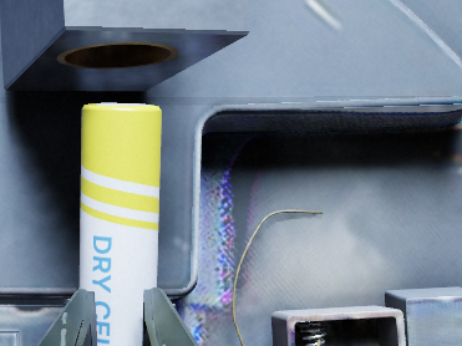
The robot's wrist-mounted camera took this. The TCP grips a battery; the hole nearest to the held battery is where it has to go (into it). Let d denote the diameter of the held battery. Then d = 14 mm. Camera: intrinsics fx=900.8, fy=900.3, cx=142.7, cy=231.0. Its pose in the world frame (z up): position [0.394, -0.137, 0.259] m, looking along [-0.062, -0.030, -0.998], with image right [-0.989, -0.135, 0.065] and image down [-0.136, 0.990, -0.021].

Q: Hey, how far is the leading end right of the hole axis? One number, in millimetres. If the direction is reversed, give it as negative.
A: 0.2
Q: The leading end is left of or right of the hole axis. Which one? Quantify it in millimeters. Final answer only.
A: right, 0.2 mm
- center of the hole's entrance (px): (118, 56)
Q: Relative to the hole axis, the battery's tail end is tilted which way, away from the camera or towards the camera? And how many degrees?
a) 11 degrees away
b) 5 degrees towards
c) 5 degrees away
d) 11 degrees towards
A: a
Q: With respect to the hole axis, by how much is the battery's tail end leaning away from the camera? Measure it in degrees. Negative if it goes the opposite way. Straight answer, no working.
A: 11
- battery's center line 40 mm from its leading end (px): (117, 325)
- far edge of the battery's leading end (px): (122, 102)
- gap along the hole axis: 10.1 mm
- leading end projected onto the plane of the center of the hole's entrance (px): (118, 46)
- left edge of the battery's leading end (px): (81, 102)
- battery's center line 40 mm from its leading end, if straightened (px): (134, 333)
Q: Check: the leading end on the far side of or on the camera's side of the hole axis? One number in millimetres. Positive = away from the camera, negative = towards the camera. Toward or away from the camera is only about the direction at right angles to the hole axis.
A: -8.3
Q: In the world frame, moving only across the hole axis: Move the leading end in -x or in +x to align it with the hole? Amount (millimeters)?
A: -x, 0.2 mm
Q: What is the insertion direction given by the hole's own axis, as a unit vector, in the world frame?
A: [0.19, -0.98, 0.00]
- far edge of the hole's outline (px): (118, 67)
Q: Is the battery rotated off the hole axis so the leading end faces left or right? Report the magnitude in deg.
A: right, 4 degrees
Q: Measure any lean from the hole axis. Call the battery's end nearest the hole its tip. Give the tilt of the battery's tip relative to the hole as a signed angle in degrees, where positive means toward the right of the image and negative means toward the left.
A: +4°
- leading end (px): (121, 103)
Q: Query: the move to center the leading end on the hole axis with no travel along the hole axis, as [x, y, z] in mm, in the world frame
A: [-0.2, 0.0, -8.3]
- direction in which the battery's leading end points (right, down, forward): [0.03, -0.99, -0.17]
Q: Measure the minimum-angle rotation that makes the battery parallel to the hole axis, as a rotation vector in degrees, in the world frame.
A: [11, 2, 4]
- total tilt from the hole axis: 12 degrees
